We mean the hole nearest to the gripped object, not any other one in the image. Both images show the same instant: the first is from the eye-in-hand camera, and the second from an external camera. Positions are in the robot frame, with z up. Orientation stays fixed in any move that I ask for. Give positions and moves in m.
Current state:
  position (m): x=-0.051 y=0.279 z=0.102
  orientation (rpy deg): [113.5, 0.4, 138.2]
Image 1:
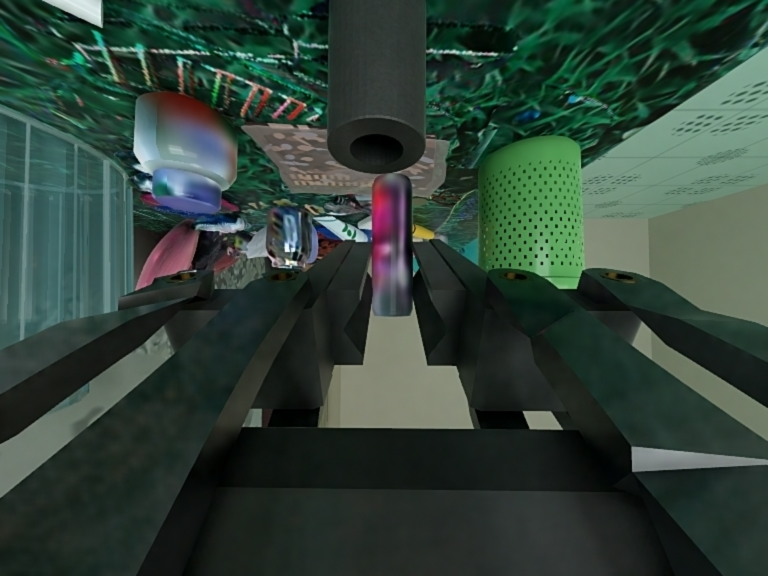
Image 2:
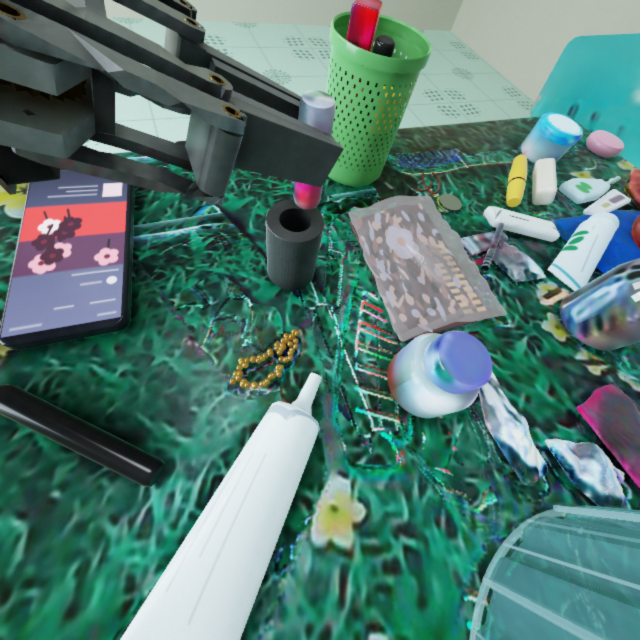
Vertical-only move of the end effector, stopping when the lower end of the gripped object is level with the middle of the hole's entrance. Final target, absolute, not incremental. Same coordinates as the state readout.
x=-0.051 y=0.279 z=0.094
